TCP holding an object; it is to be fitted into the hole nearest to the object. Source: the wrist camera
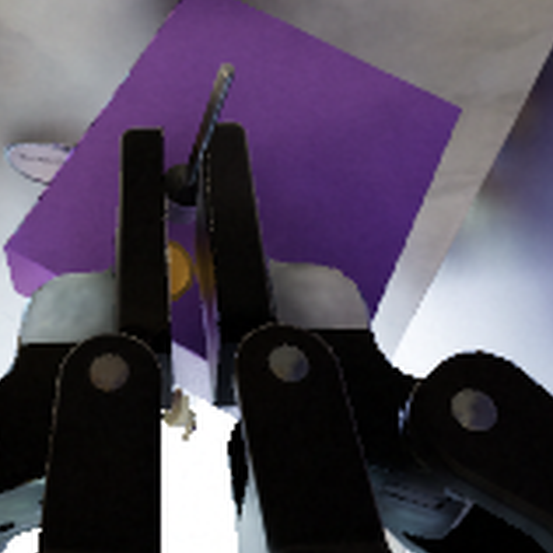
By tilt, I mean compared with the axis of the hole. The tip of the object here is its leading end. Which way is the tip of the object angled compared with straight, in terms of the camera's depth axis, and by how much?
Toward the camera, 2°

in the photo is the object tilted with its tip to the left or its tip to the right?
left

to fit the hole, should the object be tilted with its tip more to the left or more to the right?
right

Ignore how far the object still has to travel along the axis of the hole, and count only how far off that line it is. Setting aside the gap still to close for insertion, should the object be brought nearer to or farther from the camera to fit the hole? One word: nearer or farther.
nearer
